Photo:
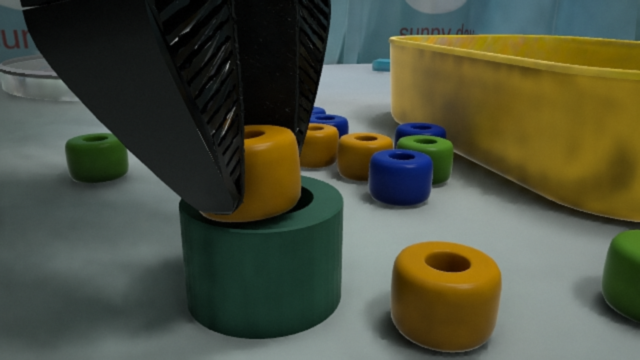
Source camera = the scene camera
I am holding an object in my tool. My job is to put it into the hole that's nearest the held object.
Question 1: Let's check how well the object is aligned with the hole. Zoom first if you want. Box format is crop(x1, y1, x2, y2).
crop(120, 70, 370, 320)
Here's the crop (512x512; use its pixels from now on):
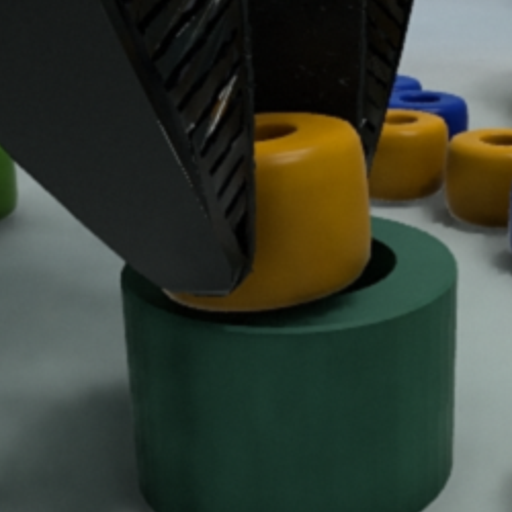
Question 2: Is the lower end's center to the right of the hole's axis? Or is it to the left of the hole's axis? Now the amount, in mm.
Left, 3.5 mm
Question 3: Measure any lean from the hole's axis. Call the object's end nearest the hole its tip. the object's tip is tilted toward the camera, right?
yes
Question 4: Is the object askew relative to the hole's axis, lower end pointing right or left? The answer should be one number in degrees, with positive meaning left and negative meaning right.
-4
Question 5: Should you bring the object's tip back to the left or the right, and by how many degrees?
The left, 4°
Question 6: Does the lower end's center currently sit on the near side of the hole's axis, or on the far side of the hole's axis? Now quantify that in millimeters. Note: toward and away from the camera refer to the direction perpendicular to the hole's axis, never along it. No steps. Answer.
Near side, 9.3 mm
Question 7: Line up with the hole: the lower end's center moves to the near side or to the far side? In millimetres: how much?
Far side, 9.3 mm
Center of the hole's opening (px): (291, 260)
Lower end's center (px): (266, 277)
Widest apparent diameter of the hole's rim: 212 px
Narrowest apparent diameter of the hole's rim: 75 px
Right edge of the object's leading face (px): (368, 266)
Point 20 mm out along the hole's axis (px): (287, 118)
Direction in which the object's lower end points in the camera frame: [0.07, 0.95, 0.30]
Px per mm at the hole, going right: 7.3
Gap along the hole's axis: 1.3 mm
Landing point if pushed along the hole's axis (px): (266, 286)
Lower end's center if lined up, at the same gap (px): (291, 251)
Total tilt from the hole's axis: 5 deg
